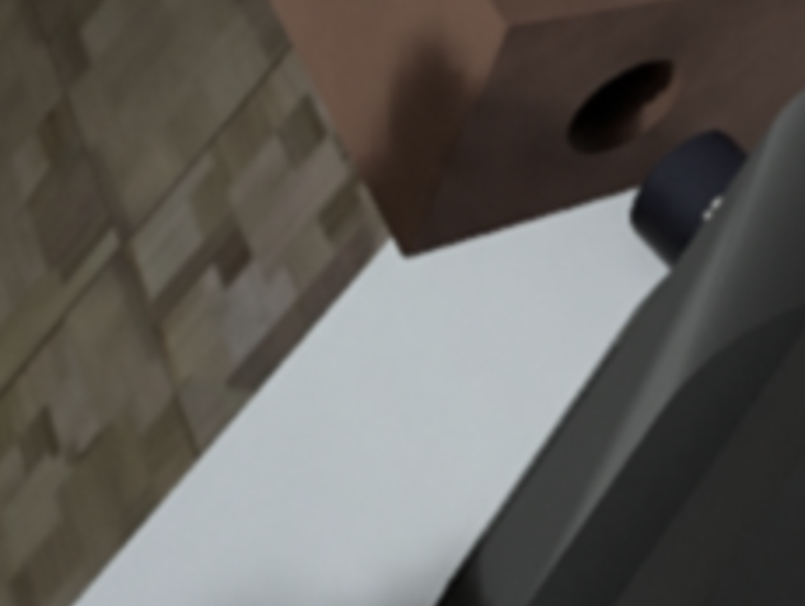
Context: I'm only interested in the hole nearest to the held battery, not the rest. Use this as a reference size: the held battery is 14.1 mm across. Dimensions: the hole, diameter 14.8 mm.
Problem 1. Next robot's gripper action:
Swing the held battery's tail end 9° left, pivoting on its leading end. Then push it straight in.
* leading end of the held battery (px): (678, 178)
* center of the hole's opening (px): (626, 107)
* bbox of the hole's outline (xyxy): [567, 60, 683, 154]
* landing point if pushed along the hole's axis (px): (629, 107)
